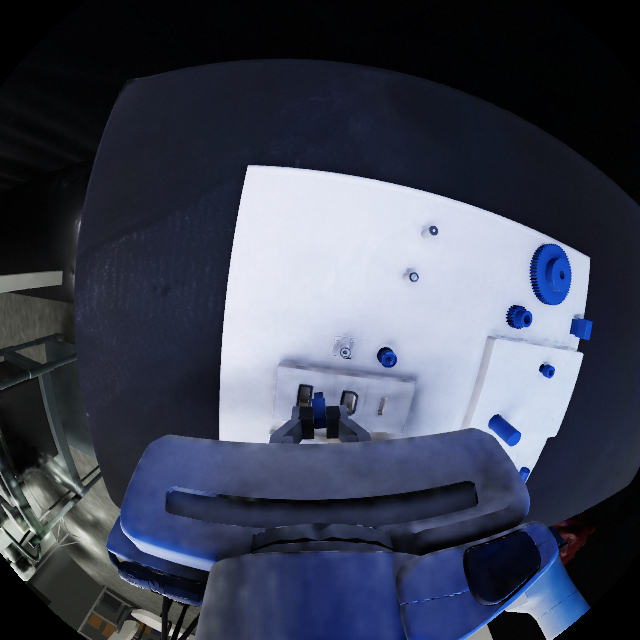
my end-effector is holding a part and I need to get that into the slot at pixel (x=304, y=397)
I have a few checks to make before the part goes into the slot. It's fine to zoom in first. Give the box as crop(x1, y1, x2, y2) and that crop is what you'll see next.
crop(260, 360, 360, 460)
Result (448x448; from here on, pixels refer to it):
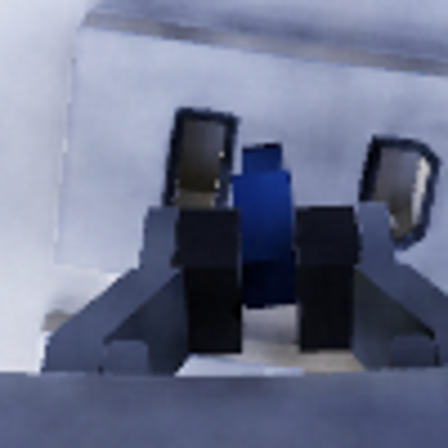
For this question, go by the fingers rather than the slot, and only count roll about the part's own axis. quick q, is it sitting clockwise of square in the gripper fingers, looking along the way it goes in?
no
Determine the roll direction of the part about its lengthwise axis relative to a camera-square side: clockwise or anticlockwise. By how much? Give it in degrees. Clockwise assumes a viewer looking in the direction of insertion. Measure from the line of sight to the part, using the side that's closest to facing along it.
Anticlockwise, 8°
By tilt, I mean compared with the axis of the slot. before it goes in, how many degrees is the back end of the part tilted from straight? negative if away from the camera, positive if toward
-9°
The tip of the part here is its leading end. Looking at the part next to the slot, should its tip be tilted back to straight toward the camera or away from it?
Its tip should be tilted back away from the camera.
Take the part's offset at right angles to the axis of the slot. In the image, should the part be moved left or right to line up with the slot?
Left
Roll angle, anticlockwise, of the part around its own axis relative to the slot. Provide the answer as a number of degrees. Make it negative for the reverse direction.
+16
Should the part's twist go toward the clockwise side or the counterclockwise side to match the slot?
clockwise
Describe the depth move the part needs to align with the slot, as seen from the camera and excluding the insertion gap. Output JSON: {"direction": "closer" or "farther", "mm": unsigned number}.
{"direction": "farther", "mm": 4}
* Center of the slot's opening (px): (199, 169)
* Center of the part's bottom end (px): (269, 188)
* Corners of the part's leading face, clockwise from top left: (242, 146), (280, 142), (294, 227), (258, 231)
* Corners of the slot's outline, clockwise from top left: (184, 117), (227, 124), (213, 218), (171, 212)
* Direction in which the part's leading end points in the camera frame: [0.00, -0.30, 0.95]
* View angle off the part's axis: 35°
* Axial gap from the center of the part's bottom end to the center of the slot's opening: 13 mm
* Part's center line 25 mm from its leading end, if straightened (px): (267, 257)
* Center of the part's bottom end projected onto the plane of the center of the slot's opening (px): (269, 156)
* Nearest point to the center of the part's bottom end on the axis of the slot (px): (194, 201)
